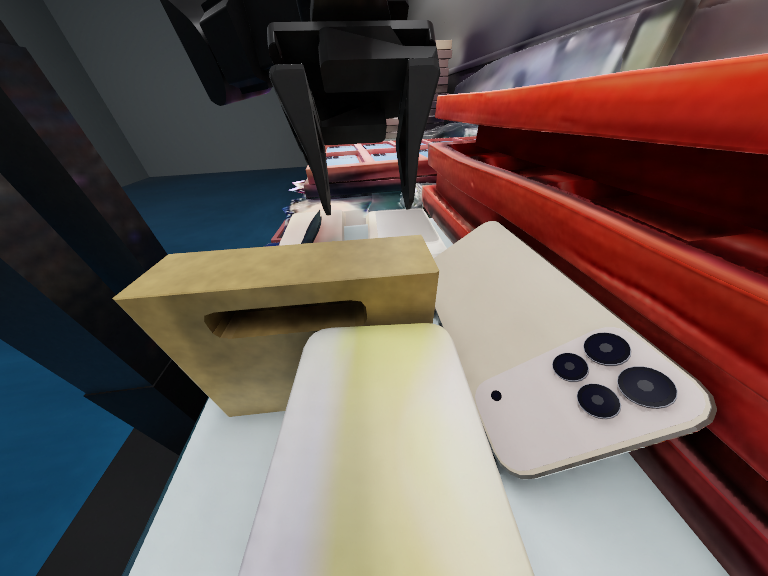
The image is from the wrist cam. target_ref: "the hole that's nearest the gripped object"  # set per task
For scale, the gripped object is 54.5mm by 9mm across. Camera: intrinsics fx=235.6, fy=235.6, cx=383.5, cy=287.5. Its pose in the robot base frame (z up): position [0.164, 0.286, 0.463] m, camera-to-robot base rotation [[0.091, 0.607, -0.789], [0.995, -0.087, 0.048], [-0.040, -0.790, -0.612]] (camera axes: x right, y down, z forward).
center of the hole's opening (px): (288, 320)
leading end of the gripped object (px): (378, 329)
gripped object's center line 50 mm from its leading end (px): (382, 491)
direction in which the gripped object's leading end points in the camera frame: [-0.04, -0.61, 0.80]
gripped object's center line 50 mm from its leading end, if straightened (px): (394, 490)
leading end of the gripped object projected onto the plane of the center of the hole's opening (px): (378, 324)
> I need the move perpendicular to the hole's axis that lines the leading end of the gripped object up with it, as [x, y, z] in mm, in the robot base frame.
[0.0, -34.0, 6.8]
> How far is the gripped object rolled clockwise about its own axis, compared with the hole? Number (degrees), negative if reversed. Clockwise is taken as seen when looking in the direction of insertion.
1
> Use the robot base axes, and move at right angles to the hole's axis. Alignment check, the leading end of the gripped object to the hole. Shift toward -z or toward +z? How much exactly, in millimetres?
+z, 6.8 mm
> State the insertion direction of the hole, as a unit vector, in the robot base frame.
[-1.00, 0.00, 0.00]
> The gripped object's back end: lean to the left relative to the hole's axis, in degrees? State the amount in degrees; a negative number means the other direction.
3
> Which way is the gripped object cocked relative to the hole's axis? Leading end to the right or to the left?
right
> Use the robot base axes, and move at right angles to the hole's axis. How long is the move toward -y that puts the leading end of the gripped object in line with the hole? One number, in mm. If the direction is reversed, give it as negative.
34.0
